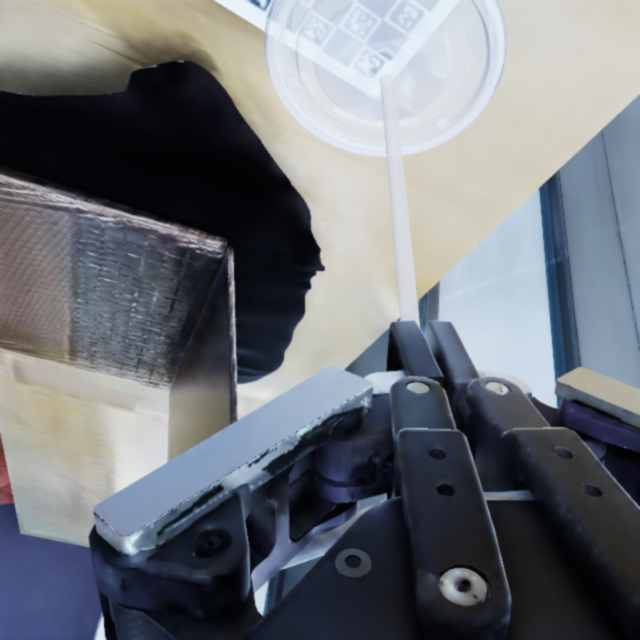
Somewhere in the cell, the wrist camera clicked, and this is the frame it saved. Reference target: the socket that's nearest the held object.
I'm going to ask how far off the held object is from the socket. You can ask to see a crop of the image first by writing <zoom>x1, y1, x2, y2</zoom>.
<zoom>330, 30, 430, 130</zoom>
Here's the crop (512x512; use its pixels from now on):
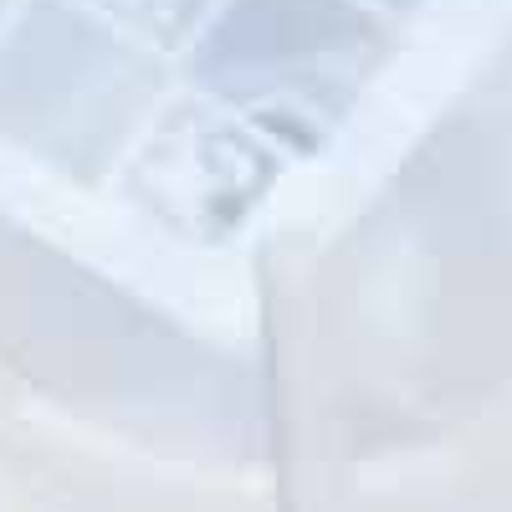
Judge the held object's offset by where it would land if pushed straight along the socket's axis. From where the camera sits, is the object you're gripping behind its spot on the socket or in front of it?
Behind
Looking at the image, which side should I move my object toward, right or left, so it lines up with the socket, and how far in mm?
Left, 4.2 mm
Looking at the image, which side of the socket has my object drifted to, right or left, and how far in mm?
Right, 4.2 mm
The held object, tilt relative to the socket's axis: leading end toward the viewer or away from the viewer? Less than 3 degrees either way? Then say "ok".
ok
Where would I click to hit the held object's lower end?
[292, 253]
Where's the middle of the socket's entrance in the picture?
[249, 193]
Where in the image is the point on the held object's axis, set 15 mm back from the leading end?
[303, 369]
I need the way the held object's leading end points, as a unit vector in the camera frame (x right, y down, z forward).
[0.00, -0.84, 0.54]
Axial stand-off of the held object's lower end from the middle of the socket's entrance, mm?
4.2 mm
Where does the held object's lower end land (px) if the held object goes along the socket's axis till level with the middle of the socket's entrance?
[296, 222]
